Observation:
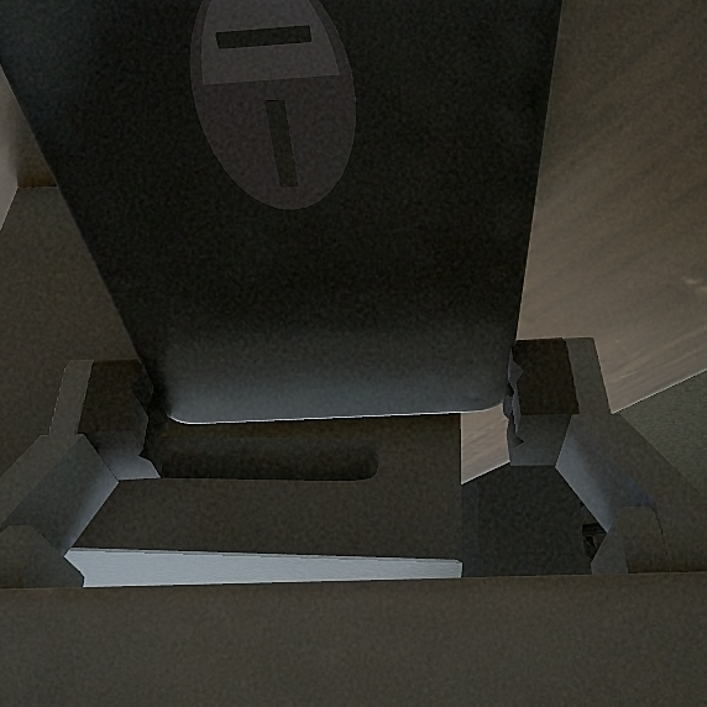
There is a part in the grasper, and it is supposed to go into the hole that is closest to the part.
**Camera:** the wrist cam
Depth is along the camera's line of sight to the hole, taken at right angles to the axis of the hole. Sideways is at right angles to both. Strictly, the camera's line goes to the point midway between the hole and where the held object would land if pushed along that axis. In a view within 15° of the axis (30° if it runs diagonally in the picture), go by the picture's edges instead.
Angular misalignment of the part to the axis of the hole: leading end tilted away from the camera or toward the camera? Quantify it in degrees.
Toward, 5 deg
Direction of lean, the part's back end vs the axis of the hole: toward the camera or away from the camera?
Away
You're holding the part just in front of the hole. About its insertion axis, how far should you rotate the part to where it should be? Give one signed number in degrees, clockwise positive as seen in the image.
+4°
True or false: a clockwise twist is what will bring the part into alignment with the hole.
True
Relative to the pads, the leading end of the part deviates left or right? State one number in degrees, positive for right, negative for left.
0
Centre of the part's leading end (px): (335, 412)
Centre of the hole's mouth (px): (209, 457)
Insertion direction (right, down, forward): [0.10, 0.52, 0.85]
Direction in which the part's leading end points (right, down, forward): [0.09, 0.60, 0.80]
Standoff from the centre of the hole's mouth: 0.0120 m
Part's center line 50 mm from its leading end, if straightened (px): (295, 236)
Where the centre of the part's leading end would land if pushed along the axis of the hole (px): (342, 441)
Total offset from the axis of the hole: 0.0284 m
